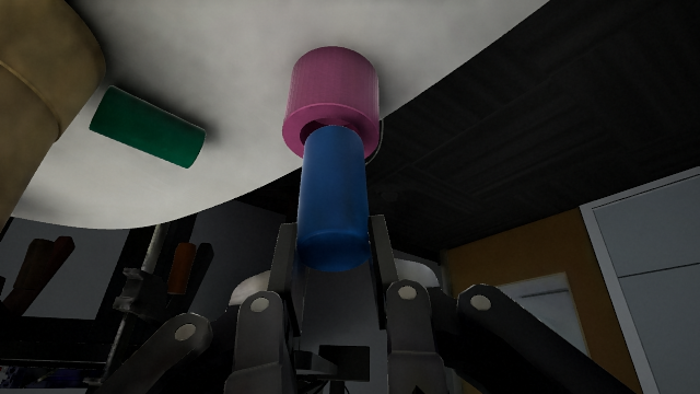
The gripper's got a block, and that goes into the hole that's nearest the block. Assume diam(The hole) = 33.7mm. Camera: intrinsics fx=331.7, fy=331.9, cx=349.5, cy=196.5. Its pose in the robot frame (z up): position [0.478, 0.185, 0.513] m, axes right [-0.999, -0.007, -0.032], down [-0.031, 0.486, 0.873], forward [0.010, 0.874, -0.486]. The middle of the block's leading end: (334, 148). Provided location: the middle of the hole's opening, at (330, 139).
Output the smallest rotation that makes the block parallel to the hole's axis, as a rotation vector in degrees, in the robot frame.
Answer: [-12, 4, 0]
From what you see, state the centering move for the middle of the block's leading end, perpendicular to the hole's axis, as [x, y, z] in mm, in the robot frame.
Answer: [3.0, 9.9, 0.0]
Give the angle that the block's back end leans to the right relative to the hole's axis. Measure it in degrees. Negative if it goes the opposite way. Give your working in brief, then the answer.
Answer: Leading end at (334, 148)
50 mm back along its center line: (334, 230)
If it were straight, that would be at (327, 242)
The difference has a component of 5.9 px to the right
At about 2.43 px/mm, that's 5.9 / 2.43 = 2.4 mm
Its back end leans asin(2.4 / 50) = 3° that way, so its leading end points to the left
Answer: 3
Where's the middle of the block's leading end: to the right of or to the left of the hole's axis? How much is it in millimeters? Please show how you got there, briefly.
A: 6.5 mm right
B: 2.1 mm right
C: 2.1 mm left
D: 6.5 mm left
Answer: Leading end at (334, 148), hole at (330, 139)
Gap along the axis ≈ 13.7 mm
Pushed straight in, it lands at (335, 127)
Its miss has a component of 4.0 px to the right
Scale that way ≈ 1.89 px/mm
Offset = 4.0 / 1.89 = 2.1 mm
Answer: B
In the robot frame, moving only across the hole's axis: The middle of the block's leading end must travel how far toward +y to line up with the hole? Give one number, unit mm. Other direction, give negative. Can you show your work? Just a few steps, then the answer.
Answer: Move to the right ≈ -2.1 mm, along [-1.00, 0.08, 0.00]
Move further from the camera ≈ 10.1 mm, along [0.08, 1.00, 0.00]
y: -2.1 × 0.08 + 10.1 × 1.0 = 9.9 mm
Answer: 9.9
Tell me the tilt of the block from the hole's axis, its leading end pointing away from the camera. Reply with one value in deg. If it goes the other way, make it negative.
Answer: 13
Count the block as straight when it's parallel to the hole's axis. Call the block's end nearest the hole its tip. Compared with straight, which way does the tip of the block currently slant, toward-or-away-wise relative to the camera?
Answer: Away from the camera
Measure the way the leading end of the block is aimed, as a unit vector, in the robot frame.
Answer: [0.07, 0.22, -0.97]
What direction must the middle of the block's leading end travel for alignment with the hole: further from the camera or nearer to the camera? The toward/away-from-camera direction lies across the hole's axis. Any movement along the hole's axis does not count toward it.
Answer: further
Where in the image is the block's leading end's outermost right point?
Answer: (363, 149)
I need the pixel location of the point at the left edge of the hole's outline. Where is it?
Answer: (299, 136)
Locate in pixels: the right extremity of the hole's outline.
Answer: (361, 141)
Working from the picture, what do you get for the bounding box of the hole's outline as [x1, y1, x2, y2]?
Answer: [299, 118, 361, 157]
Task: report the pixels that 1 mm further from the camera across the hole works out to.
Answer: 1.2
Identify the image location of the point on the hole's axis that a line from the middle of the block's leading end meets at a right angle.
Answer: (329, 159)
